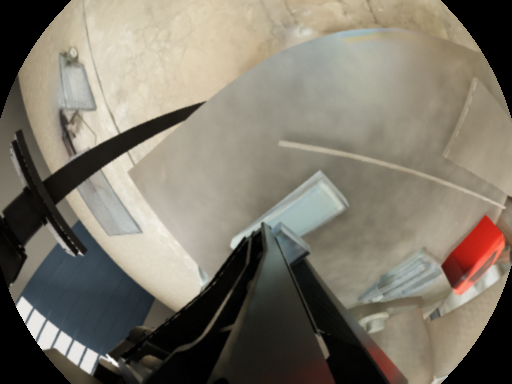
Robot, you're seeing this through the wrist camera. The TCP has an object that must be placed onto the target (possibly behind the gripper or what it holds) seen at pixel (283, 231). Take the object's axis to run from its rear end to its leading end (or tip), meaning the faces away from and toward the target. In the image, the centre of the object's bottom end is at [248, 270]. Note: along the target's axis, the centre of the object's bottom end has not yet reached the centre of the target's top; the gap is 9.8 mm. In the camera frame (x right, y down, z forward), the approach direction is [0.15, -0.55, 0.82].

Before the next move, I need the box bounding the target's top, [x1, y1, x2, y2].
[229, 177, 350, 264]
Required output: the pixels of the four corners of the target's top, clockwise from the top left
[229, 246], [322, 177], [350, 208], [257, 264]
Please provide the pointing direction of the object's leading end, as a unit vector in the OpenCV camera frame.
[0.06, -0.38, 0.92]
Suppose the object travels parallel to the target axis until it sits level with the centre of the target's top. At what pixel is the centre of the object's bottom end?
[251, 255]
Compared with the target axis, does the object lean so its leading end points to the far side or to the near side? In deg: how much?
11° to the far side
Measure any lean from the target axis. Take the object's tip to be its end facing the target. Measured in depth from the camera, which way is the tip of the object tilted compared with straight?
Away from the camera
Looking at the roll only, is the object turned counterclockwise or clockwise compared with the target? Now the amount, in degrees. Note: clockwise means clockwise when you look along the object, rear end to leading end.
1° counterclockwise
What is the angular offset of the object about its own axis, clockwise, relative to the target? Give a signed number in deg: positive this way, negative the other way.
-1
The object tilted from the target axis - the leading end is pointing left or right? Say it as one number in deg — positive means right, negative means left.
-5
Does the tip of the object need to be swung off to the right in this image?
Yes.
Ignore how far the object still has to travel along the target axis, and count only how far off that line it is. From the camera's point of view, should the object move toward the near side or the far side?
Toward the near side.
